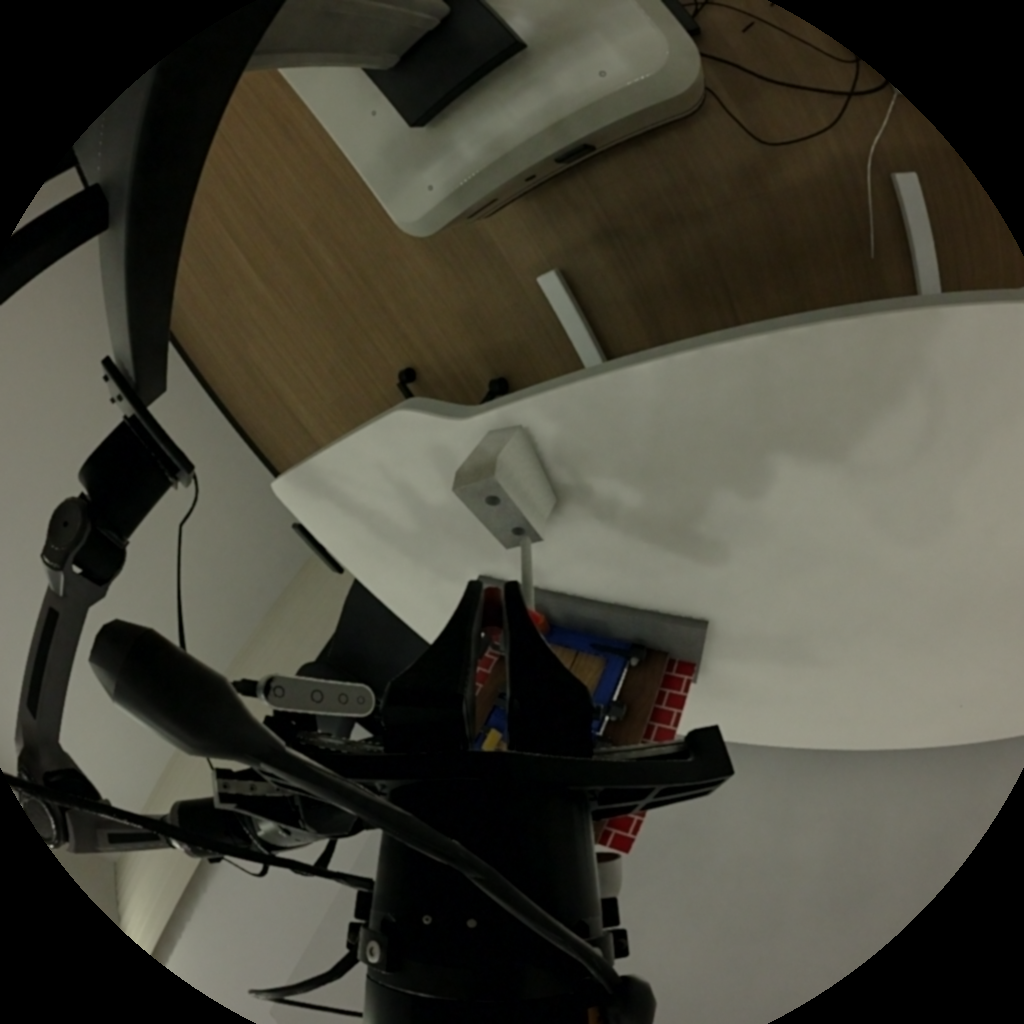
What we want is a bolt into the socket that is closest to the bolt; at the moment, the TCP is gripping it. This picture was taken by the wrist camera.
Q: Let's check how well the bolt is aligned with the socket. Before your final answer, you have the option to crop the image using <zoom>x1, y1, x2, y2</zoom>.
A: <zoom>480, 500, 580, 600</zoom>
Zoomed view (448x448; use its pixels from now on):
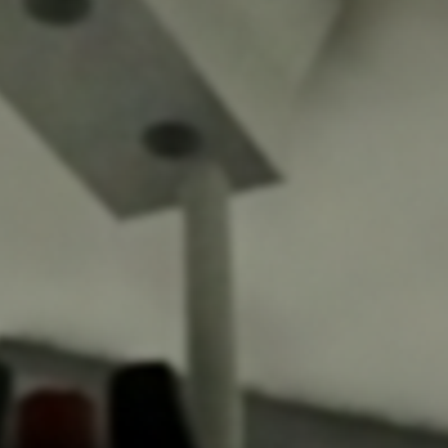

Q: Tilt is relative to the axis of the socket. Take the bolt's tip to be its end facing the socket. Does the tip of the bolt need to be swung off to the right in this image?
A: Yes.

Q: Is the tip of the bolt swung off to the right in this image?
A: No.

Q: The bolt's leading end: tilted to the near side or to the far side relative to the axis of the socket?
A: Far side

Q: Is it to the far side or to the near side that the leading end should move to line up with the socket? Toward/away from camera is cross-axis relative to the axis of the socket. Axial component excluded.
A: Far side
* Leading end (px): (204, 165)
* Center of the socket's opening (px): (172, 140)
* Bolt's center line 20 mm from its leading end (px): (209, 291)
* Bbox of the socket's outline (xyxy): [139, 121, 204, 159]
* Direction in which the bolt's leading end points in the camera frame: [0.00, -0.70, 0.72]

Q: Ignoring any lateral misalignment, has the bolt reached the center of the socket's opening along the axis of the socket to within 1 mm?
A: No
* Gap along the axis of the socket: 5.6 mm
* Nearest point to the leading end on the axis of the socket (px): (169, 176)
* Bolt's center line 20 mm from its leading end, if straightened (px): (197, 303)
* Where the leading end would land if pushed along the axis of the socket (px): (206, 128)
